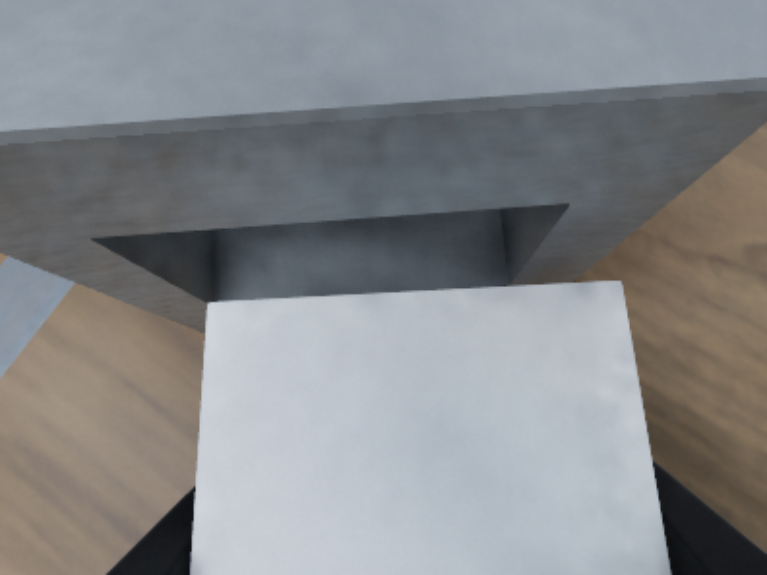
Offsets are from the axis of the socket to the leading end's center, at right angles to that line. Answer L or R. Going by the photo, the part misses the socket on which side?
R

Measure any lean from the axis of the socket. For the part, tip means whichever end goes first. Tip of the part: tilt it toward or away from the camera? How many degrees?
Toward, 6°

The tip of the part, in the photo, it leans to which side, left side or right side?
right

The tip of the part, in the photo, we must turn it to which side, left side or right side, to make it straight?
left

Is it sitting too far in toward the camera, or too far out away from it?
Too far out away from it
